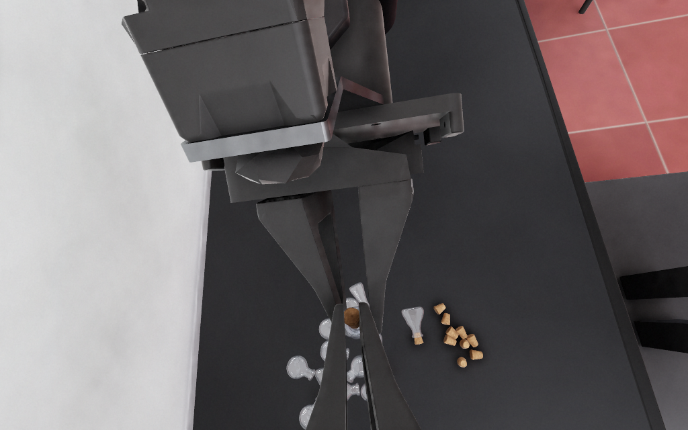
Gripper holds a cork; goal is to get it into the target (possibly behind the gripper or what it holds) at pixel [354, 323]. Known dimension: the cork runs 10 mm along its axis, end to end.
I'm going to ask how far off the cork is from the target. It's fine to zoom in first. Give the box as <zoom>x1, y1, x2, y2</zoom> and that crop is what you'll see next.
<zoom>300, 270, 400, 370</zoom>
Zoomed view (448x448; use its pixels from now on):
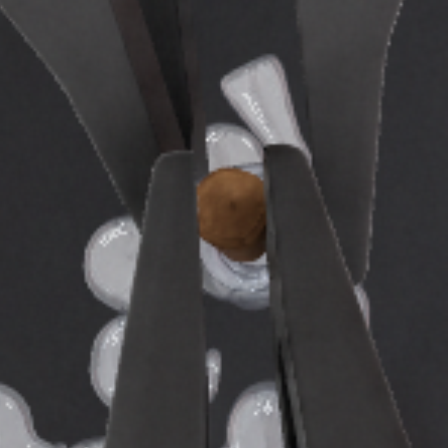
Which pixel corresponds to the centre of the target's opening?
[246, 238]
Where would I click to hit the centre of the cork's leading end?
[246, 237]
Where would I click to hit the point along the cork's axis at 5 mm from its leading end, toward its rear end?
[237, 222]
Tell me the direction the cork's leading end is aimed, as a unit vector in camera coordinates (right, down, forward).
[0.20, 0.57, 0.80]
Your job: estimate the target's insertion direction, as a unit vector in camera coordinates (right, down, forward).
[0.17, 0.29, 0.94]
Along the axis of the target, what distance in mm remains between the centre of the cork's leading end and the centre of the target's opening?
Can't tell exactly when looking along the axis: probably 0 to 15 mm. A look from the side would help.
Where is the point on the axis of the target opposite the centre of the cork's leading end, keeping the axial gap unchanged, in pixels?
[240, 240]
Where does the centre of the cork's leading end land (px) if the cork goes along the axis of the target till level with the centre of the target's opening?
[251, 236]
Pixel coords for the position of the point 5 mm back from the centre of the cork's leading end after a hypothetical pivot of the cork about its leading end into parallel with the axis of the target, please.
[238, 239]
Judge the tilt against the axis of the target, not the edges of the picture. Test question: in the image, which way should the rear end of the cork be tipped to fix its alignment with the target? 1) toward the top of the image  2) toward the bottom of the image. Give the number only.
2
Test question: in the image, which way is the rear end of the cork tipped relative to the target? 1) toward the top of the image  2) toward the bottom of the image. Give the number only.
1
